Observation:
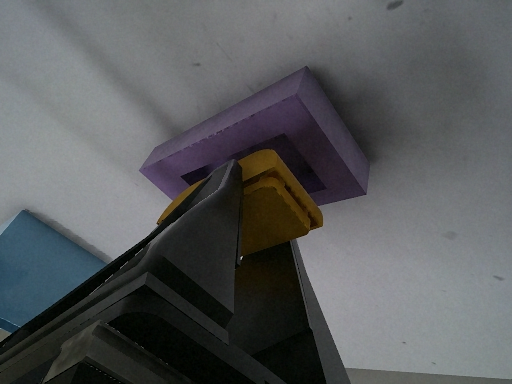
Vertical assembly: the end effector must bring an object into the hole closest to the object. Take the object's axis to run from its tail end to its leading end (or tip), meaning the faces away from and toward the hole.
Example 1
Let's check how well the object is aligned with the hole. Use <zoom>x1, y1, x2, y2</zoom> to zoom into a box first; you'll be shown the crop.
<zoom>110, 10, 420, 320</zoom>
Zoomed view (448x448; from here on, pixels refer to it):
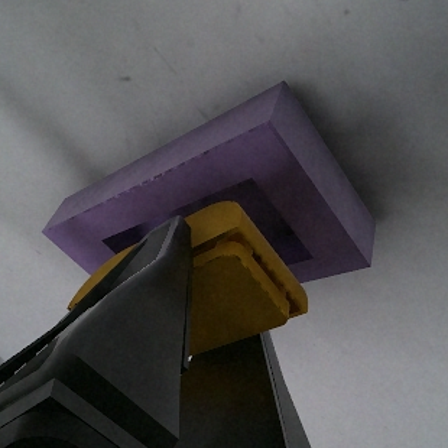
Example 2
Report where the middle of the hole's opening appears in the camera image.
(199, 248)
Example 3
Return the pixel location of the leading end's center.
(194, 266)
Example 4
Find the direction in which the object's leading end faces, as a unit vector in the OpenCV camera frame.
[0.20, -0.64, 0.74]
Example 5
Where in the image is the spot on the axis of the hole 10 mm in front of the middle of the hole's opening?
(190, 271)
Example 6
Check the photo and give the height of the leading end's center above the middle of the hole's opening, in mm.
9 mm
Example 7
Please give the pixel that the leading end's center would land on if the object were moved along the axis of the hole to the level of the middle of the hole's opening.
(202, 246)
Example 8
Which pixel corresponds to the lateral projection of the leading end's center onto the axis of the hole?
(191, 268)
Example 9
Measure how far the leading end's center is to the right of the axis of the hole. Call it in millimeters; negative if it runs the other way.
1
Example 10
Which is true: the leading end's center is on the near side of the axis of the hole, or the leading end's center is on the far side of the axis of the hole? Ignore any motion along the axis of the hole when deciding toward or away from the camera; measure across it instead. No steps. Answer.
near side
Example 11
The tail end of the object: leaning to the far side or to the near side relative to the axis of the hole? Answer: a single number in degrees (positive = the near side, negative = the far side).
10
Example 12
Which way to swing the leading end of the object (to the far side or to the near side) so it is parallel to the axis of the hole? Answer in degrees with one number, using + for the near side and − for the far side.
10
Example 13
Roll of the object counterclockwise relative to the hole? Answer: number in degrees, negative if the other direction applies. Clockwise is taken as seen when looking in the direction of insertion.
1
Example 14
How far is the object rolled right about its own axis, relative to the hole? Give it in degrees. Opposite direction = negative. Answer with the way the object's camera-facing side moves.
-1
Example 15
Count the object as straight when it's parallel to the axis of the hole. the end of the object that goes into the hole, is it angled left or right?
left
